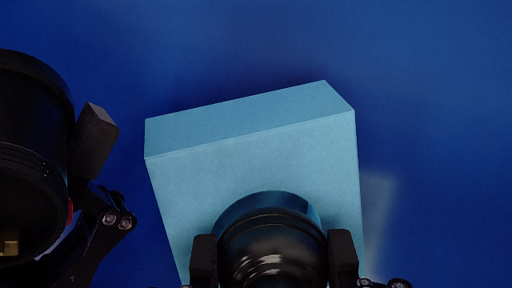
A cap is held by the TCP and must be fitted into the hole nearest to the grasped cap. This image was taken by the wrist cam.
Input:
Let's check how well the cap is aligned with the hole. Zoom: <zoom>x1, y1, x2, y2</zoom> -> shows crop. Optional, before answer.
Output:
<zoom>150, 88, 350, 288</zoom>
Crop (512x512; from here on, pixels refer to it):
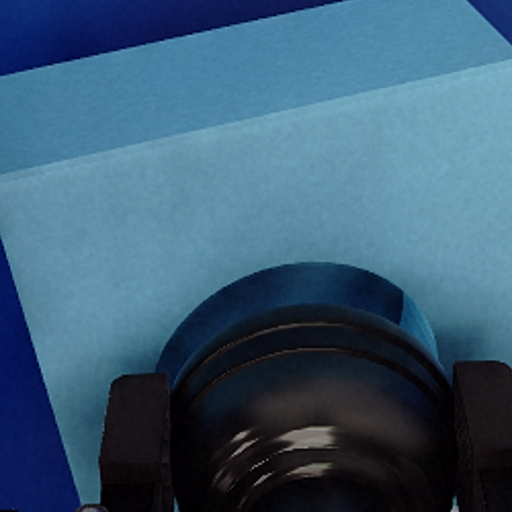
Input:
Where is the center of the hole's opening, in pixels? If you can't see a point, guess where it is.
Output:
[297, 388]
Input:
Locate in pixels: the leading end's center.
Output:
[310, 422]
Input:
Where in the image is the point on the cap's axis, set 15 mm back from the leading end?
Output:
[315, 496]
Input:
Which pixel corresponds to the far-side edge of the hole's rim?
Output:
[333, 493]
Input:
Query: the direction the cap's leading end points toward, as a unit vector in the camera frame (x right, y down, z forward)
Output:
[-0.02, -0.45, 0.89]
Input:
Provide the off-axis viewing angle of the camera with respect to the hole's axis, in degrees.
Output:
39 deg
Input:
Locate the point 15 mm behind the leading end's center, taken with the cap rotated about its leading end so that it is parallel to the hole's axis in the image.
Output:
[335, 493]
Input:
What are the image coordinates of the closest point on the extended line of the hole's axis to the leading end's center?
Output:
[308, 421]
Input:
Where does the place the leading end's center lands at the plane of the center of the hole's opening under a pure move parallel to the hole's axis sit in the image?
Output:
[299, 389]
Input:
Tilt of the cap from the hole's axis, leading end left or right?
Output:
right
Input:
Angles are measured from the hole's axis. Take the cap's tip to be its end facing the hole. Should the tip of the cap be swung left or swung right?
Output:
It should be swung left.
